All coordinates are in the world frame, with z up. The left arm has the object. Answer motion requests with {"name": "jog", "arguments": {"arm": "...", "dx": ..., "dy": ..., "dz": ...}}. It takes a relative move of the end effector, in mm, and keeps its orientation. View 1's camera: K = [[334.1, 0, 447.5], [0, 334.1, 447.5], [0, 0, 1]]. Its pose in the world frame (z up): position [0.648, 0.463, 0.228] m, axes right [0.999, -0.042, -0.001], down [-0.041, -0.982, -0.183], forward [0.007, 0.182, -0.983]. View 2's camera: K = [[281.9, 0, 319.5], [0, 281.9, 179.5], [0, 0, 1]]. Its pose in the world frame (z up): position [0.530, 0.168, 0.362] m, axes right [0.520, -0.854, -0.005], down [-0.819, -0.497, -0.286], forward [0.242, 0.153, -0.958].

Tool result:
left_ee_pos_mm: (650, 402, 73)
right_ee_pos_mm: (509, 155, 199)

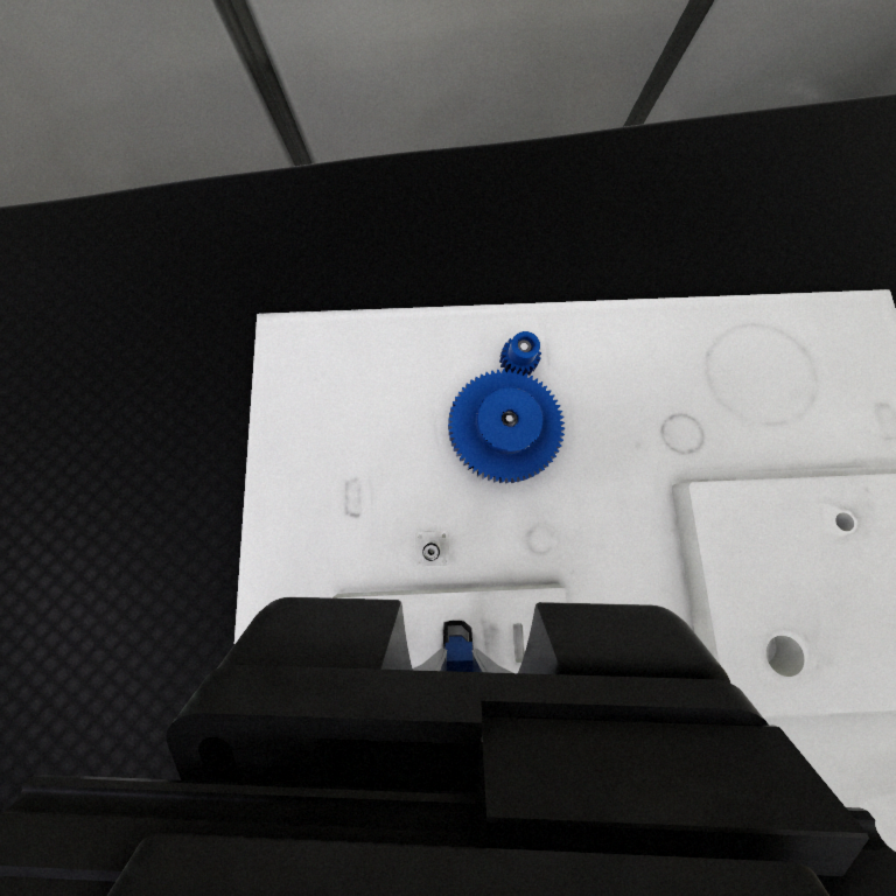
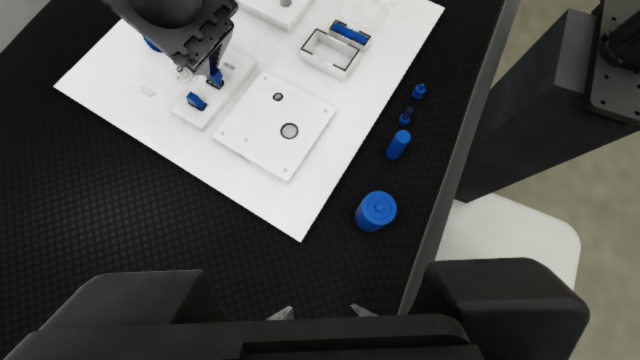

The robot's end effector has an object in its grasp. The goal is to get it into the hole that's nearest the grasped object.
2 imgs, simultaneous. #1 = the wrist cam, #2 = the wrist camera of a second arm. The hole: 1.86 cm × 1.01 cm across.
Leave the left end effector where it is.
{"name": "jog", "arguments": {"arm": "left", "dx": 0, "dy": 0, "dz": 0}}
